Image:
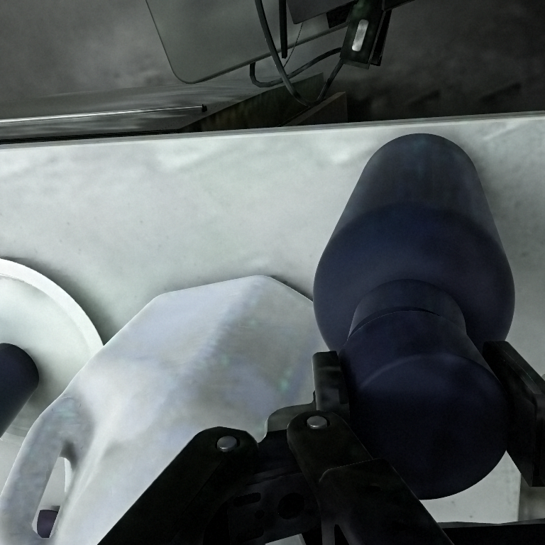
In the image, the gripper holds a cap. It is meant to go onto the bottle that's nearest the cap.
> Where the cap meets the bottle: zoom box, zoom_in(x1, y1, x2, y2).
zoom_in(290, 260, 530, 500)
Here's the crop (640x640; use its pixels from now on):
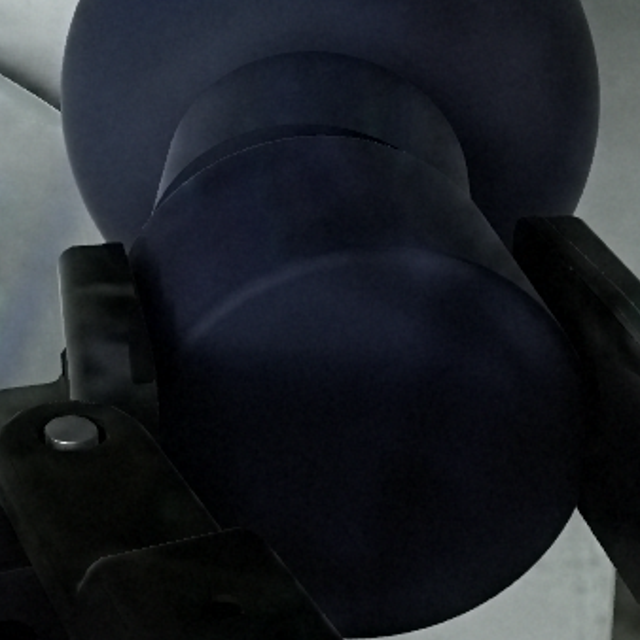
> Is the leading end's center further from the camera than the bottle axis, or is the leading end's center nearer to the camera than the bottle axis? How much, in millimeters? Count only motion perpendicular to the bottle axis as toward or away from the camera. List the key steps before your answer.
Leading end at (307,312), bottle at (307,272)
Gap along the axis ≈ 5.5 mm
Pushed straight on, it lands at (309,286)
Its miss has a component of 13.7 px further from the camera
Scale that way ≈ 7.87 px/mm
Offset = 13.7 / 7.87 = 1.7 mm
So: Further, 1.7 mm
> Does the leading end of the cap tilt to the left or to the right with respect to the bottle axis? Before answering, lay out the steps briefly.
Leading end at (307,312)
20 mm back along its center line: (348,413)
If it were straight, that would be at (300,418)
The difference has a component of 47.6 px to the right
At about 10.67 px/mm, that's 47.6 / 10.67 = 4.5 mm
Its rear end leans asin(4.5 / 20) = 13° that way, so its leading end points to the left
So: Left
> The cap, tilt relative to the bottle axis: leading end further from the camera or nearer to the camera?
Further
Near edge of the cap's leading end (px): (318,131)
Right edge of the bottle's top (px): (480,290)
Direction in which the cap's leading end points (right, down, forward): [0.01, -0.32, 0.95]
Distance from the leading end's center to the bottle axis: 1.8 mm
